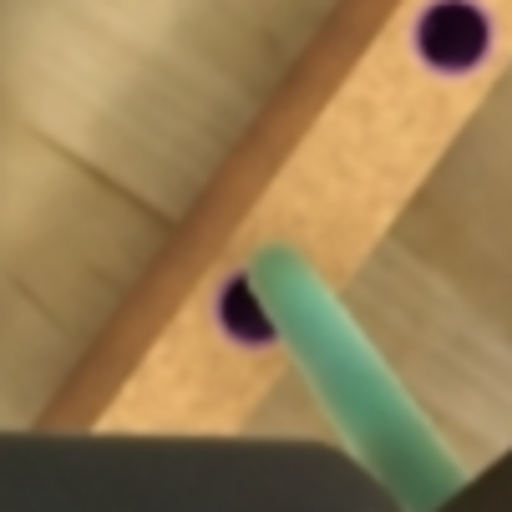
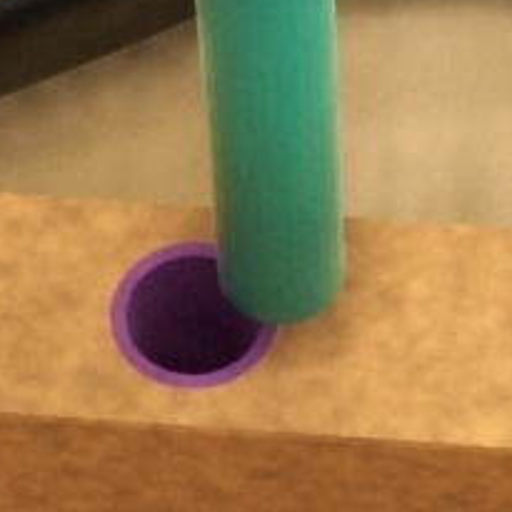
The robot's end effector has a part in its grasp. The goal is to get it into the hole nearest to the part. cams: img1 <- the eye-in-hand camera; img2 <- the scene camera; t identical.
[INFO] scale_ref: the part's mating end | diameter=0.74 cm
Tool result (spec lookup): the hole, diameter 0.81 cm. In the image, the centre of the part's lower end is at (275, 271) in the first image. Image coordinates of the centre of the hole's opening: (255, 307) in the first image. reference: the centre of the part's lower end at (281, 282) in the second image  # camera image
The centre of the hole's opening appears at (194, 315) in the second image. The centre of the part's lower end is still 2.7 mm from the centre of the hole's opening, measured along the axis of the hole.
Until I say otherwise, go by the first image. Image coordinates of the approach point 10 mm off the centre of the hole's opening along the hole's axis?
(265, 323)

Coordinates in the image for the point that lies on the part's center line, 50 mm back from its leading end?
(337, 359)

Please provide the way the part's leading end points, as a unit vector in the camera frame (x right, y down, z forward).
[-0.13, -0.20, 0.97]

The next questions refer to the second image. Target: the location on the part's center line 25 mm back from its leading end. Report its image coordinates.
(269, 62)

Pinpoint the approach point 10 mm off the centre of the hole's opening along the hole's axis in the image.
(186, 231)

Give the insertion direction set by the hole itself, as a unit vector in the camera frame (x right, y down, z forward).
[-0.04, 0.42, 0.91]

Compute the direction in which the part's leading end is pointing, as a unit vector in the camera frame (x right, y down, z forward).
[-0.04, 0.41, 0.91]

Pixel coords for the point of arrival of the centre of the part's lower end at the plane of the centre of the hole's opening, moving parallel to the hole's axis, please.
(283, 304)

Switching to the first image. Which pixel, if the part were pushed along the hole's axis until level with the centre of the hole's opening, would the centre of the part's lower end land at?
(273, 267)

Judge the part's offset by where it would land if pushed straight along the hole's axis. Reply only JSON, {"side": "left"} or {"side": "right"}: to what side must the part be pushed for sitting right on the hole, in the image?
{"side": "left"}

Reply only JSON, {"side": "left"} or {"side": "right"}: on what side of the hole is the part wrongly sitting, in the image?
{"side": "right"}

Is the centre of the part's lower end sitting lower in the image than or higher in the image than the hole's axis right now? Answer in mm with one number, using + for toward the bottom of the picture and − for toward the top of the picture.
-4.8

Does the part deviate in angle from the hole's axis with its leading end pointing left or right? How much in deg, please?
left, 0.4 degrees

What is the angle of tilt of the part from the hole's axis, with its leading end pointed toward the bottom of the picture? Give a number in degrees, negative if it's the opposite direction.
-0.3

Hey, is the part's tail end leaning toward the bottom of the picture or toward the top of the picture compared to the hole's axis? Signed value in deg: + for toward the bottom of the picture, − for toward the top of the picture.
0.3
